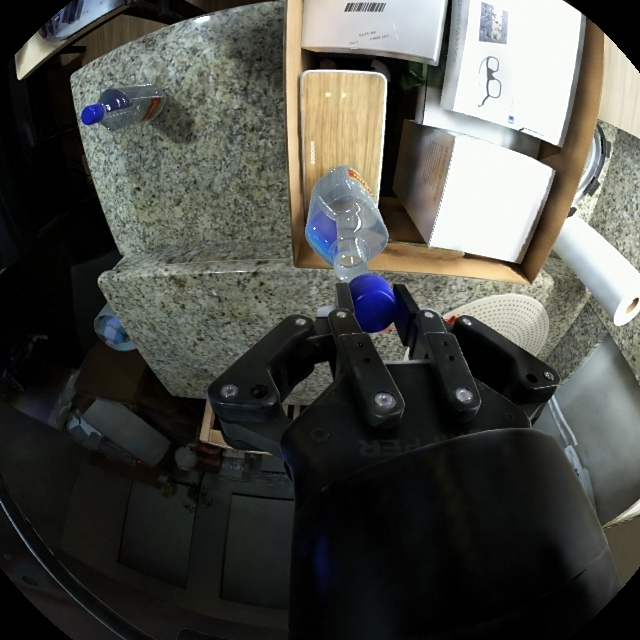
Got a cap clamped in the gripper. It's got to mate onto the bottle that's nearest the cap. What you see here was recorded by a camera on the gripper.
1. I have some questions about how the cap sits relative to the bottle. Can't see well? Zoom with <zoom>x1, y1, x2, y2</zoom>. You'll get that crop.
<zoom>290, 230, 420, 360</zoom>
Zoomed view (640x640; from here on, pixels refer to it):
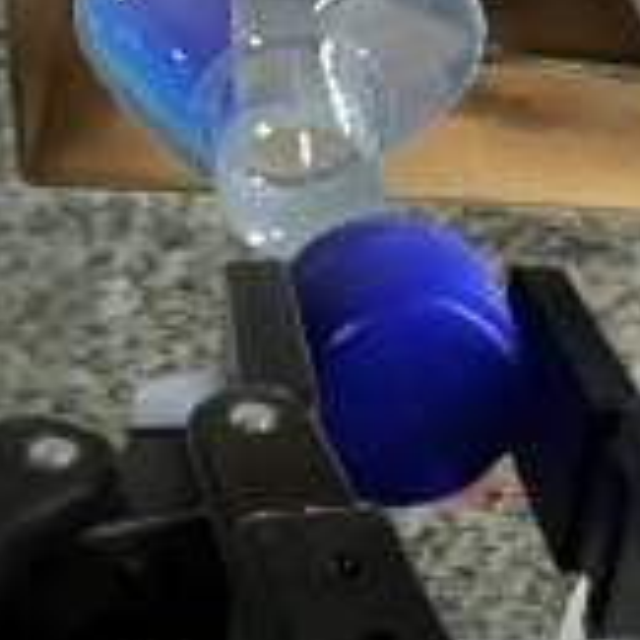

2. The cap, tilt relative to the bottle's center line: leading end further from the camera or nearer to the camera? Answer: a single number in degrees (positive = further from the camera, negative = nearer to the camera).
12

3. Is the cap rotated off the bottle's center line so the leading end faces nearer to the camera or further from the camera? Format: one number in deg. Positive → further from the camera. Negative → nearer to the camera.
12

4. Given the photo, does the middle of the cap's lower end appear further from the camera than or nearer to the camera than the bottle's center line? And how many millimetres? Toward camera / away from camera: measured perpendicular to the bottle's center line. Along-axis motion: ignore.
0.5 mm nearer

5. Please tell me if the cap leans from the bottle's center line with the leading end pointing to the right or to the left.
left

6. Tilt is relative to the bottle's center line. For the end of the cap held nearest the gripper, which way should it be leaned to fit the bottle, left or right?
left
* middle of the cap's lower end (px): (381, 323)
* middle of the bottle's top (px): (301, 193)
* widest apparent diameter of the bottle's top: 173 px
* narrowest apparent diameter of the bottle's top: 140 px
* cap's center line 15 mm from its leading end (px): (401, 381)
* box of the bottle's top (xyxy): [215, 120, 387, 261]
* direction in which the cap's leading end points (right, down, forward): [-0.01, -0.53, 0.85]
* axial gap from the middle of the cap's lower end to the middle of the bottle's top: 32.1 mm
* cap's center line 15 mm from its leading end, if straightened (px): (394, 404)
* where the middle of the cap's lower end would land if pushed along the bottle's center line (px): (358, 183)
